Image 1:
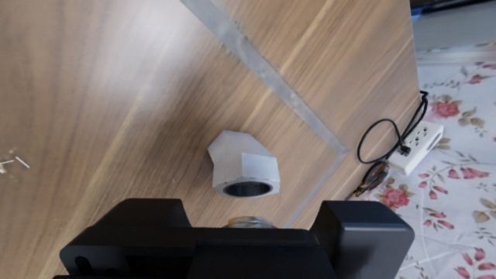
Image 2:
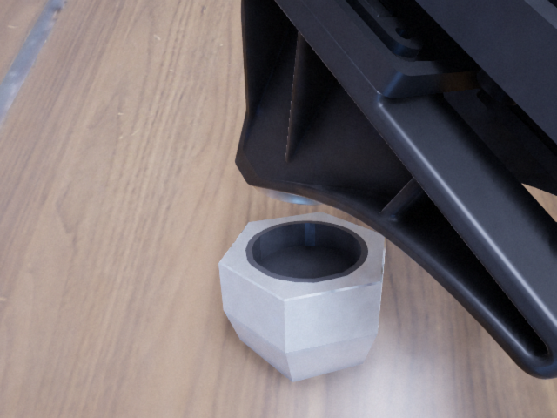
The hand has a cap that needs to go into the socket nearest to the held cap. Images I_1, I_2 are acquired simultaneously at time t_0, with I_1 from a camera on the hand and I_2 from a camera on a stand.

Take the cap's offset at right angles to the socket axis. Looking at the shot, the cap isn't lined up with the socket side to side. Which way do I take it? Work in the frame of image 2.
Right

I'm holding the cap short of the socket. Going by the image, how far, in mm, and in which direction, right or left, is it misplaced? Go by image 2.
1.8 mm, left

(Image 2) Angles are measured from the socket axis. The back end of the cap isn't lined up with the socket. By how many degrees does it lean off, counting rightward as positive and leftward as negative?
+6°
